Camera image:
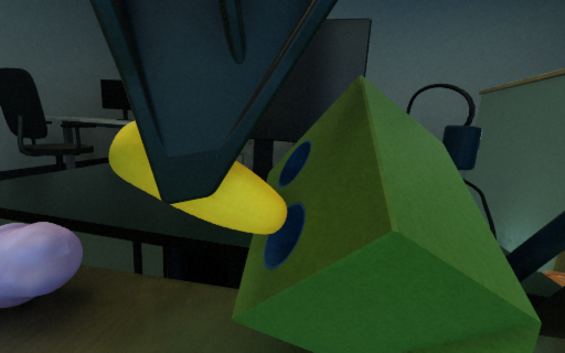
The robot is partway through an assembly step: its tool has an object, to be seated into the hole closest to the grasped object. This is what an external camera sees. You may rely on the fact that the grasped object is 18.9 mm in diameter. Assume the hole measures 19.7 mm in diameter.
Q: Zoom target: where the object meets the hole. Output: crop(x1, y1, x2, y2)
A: crop(50, 0, 370, 320)
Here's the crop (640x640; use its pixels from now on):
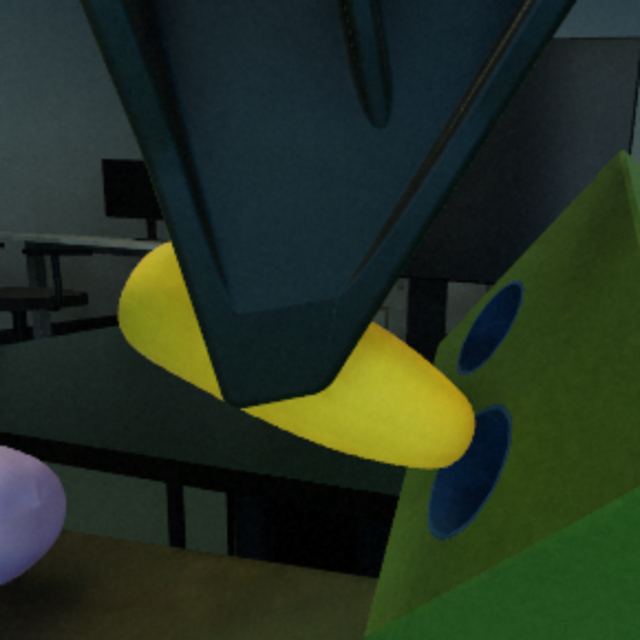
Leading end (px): [468, 442]
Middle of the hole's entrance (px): [467, 468]
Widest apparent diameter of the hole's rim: 136 px
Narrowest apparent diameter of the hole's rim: 54 px
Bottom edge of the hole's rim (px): [435, 530]
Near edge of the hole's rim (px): [493, 484]
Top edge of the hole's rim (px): [498, 409]
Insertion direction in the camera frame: [0.81, 0.50, 0.30]
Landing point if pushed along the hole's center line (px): [476, 446]
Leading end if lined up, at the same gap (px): [459, 464]

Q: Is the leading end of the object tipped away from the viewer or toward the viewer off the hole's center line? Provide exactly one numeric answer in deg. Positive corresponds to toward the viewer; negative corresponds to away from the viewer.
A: 7

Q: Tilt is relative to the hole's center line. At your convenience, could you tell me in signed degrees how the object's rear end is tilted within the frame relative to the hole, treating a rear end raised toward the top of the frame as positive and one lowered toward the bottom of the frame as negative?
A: -2°
